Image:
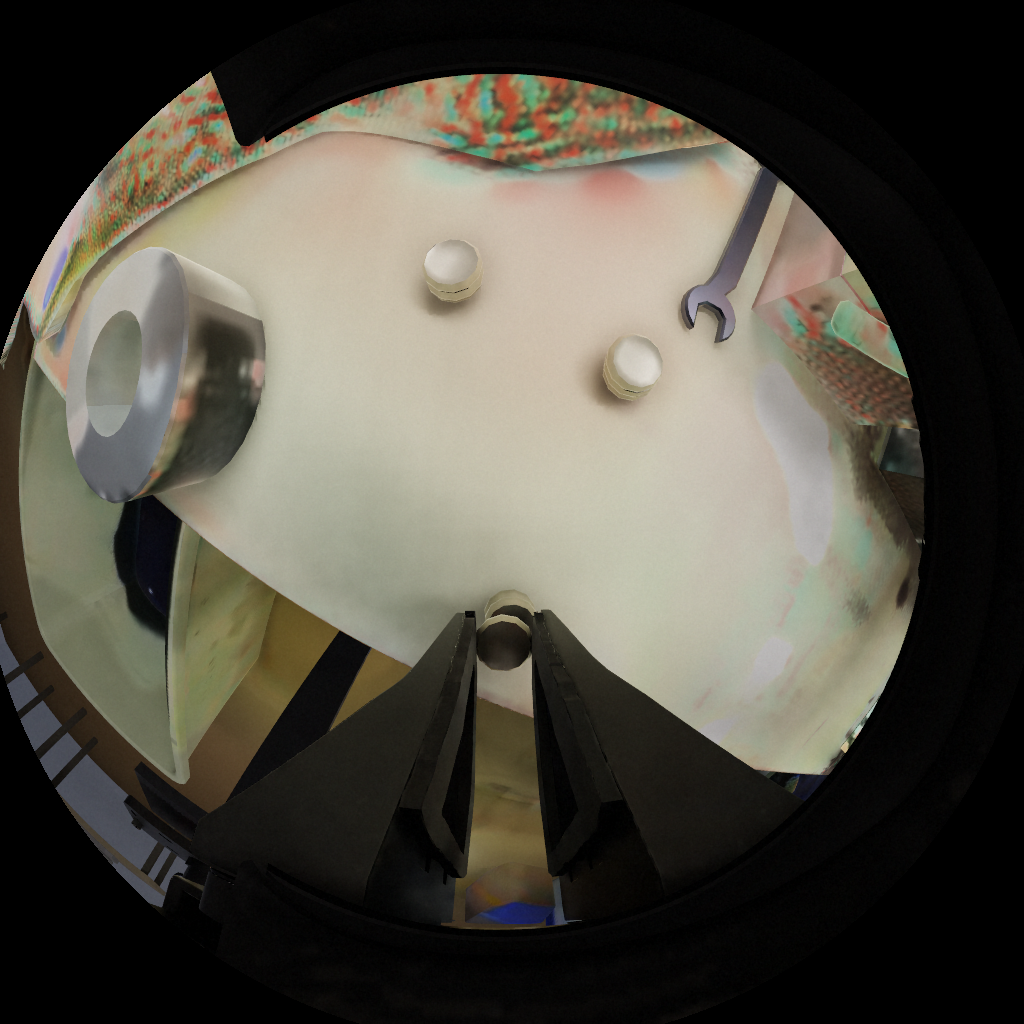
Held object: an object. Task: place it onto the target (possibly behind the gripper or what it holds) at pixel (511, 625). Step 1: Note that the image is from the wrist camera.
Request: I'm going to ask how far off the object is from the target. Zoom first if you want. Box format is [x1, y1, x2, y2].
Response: [430, 590, 550, 710]
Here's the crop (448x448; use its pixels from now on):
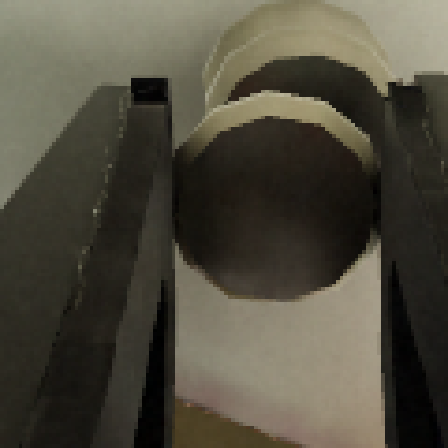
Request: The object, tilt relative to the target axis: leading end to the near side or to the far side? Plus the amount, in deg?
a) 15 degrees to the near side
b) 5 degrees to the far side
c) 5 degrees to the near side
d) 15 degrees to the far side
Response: d
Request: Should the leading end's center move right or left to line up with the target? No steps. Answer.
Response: right
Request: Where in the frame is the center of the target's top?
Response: (305, 131)
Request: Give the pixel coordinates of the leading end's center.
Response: (275, 192)
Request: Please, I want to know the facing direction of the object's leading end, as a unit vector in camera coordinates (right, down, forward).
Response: [-0.04, 0.05, 1.00]
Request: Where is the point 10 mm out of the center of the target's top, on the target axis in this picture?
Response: (311, 197)
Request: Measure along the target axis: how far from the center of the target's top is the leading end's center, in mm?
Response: 9 mm
